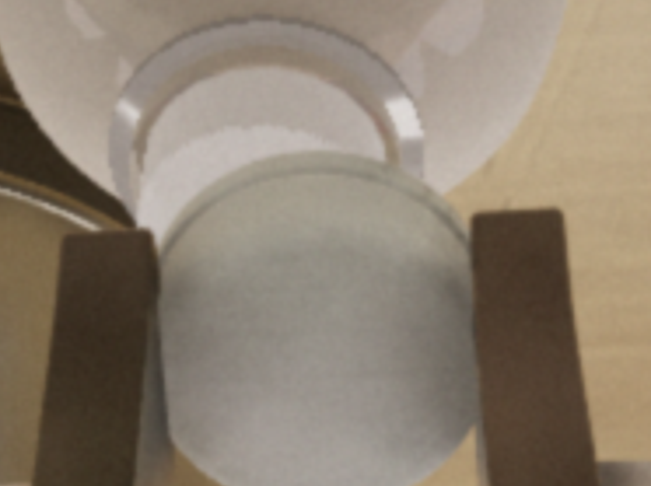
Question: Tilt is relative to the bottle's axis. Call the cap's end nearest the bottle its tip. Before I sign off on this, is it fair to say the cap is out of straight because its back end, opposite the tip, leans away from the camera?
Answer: No
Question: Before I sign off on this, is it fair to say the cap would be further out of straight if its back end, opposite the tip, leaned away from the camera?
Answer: No
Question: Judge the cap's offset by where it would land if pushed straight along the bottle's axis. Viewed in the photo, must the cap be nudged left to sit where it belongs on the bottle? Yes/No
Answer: Yes
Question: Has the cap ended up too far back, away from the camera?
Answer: No
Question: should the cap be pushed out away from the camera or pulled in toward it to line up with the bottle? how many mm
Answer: pushed out away from the camera, 3 mm
